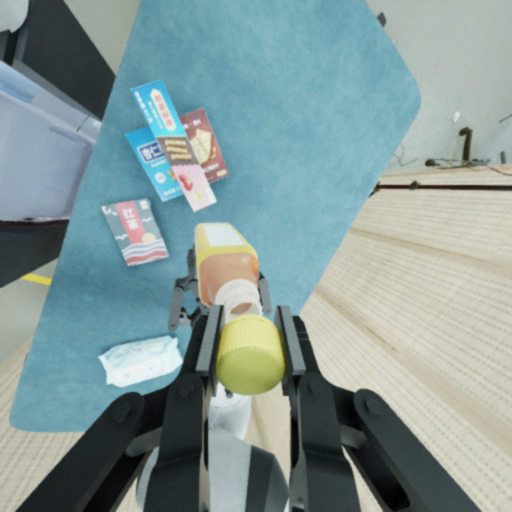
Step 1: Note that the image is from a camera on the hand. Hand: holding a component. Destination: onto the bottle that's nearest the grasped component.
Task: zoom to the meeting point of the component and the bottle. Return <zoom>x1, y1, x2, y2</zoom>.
<zoom>170, 280, 310, 420</zoom>
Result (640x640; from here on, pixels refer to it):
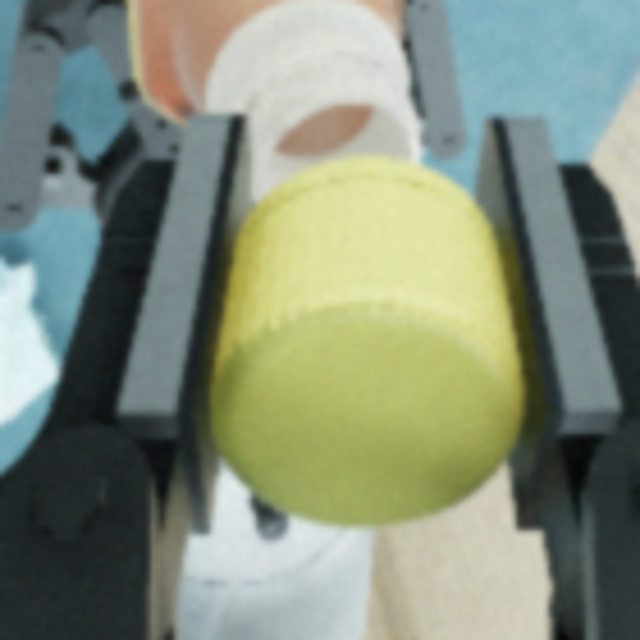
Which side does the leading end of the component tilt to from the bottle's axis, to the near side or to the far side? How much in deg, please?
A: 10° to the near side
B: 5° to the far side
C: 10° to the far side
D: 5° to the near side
B
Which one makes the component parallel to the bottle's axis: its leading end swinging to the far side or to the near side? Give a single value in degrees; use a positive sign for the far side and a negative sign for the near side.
-5
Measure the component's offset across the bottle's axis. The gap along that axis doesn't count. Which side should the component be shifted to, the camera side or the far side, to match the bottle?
The far side, 5 mm.
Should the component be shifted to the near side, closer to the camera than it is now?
No
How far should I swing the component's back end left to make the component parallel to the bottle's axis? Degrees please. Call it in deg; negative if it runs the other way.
-14
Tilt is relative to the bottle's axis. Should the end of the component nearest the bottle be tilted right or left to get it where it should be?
left
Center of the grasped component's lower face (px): [365, 262]
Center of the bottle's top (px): [340, 168]
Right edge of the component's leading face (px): [492, 228]
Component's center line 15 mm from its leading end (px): [367, 370]
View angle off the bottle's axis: 40°
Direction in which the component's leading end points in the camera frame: [-0.04, -0.33, 0.94]
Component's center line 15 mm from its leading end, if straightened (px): [405, 366]
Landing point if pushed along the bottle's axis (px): [321, 146]
